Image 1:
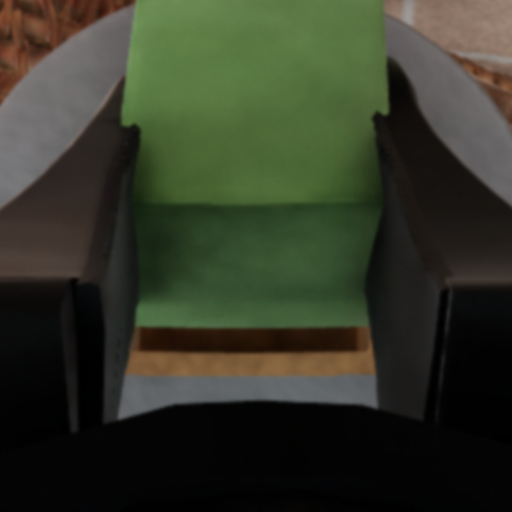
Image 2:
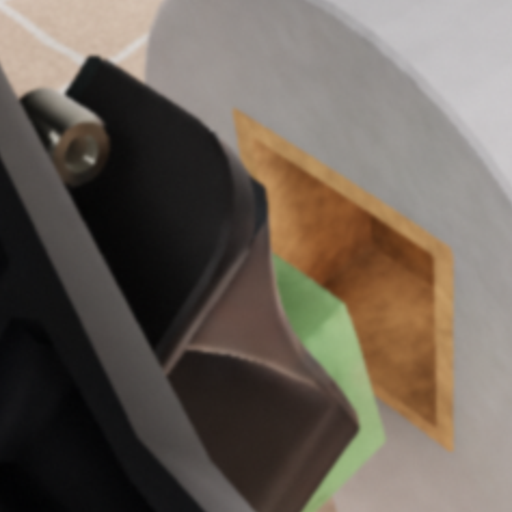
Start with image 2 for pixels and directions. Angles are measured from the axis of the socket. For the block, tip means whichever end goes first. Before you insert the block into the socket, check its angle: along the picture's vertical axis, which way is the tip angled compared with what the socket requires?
Up

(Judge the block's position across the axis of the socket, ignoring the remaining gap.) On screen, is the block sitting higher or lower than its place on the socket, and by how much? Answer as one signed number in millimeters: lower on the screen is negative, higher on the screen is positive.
+1.7 mm

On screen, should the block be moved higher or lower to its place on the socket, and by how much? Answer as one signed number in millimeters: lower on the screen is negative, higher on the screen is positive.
-1.7 mm

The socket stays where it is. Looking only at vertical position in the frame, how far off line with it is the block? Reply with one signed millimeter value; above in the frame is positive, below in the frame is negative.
+1.7 mm

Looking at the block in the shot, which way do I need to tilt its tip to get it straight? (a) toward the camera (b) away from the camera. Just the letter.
b

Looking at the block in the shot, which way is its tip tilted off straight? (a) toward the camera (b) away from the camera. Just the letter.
a

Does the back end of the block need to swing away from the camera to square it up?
No

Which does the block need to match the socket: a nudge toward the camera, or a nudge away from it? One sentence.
It needs a nudge away from the camera.

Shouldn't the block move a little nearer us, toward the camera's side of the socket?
No

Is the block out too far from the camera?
No
